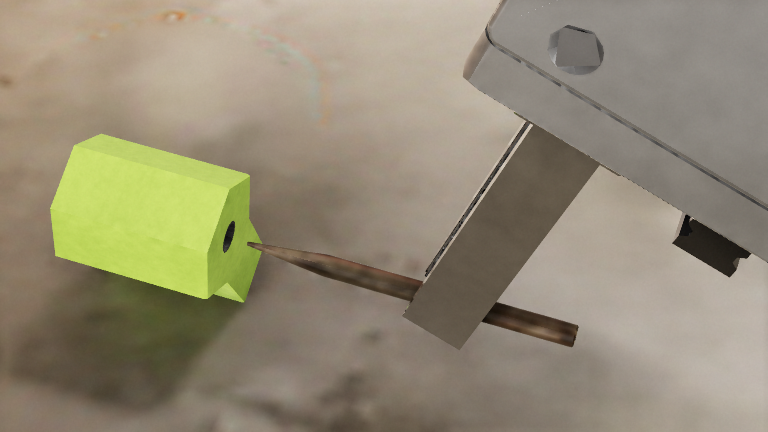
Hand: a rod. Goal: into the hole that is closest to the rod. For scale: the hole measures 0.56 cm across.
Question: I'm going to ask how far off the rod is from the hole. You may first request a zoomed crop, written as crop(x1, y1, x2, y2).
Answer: crop(140, 60, 410, 330)
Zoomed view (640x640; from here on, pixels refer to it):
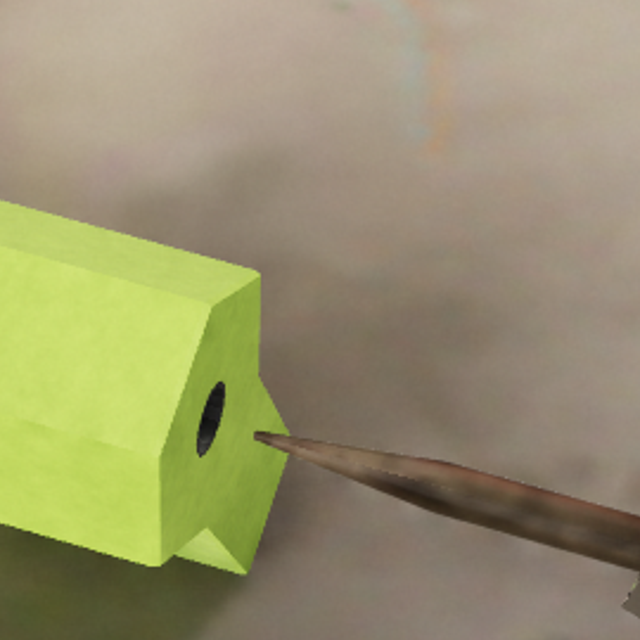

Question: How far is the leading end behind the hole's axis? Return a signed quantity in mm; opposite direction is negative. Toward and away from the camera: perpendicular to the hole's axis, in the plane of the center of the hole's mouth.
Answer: -2.9

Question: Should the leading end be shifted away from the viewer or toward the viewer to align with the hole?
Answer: Away

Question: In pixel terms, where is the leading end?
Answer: [255, 434]

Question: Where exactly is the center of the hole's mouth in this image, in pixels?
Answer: [211, 418]

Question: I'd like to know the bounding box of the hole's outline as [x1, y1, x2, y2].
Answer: [198, 386, 223, 451]

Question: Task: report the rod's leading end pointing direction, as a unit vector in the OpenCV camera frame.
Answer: [-0.95, -0.26, 0.17]

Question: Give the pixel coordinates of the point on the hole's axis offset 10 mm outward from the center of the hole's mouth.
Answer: [325, 451]

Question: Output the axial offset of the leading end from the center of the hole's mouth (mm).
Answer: 4.7 mm

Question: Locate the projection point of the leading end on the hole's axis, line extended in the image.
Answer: [264, 433]

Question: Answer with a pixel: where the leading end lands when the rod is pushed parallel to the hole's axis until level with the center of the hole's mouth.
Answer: [201, 419]
